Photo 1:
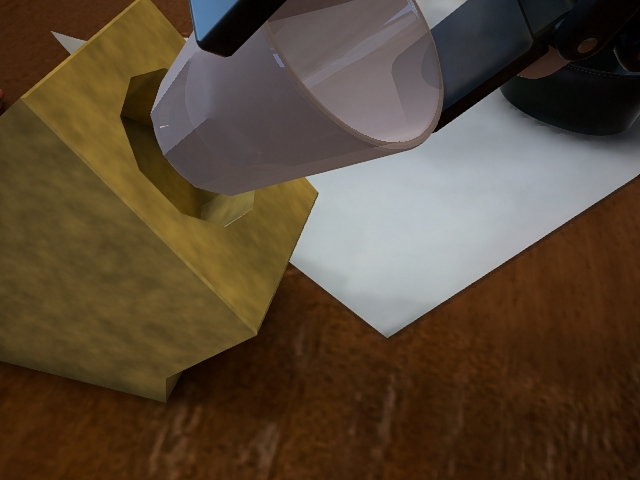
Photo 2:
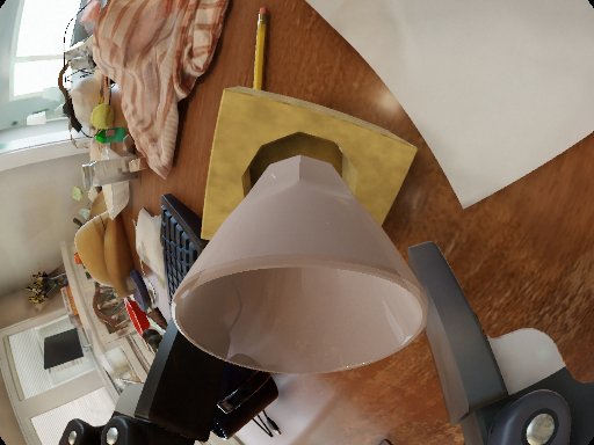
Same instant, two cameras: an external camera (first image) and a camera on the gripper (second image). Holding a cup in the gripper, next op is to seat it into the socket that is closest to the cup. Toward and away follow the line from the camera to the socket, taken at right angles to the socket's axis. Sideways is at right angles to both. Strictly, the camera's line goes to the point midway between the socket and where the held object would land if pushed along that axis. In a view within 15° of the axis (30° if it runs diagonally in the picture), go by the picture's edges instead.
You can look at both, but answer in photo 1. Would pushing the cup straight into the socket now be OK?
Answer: No. Swing the cup's rear end 9.6 degrees away from the camera, pivoting on its leading end. Then slide it straight in.
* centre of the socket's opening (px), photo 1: (194, 145)
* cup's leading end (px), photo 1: (207, 135)
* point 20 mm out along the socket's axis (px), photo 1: (245, 109)
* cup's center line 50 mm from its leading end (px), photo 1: (334, 42)
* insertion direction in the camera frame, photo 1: [-0.74, 0.40, 0.54]
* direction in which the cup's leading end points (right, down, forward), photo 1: [-0.67, 0.32, 0.67]
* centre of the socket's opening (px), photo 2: (300, 190)
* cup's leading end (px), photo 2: (301, 196)
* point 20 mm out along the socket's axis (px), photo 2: (305, 215)
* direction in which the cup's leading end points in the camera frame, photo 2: [0.01, -0.65, 0.76]
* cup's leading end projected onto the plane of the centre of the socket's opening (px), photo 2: (299, 190)
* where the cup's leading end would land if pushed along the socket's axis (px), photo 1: (193, 144)
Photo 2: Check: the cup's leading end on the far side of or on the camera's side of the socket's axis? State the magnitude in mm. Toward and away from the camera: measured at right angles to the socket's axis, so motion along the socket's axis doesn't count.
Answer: camera's side, 0.2 mm
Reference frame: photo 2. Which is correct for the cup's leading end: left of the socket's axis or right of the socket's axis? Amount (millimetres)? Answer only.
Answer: left, 0.2 mm
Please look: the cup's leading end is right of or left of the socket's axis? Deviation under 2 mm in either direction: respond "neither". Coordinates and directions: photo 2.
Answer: neither
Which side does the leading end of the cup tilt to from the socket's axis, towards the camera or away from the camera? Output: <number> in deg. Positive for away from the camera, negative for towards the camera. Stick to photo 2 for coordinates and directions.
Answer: -7.4
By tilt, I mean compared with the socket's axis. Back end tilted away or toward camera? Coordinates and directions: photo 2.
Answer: away
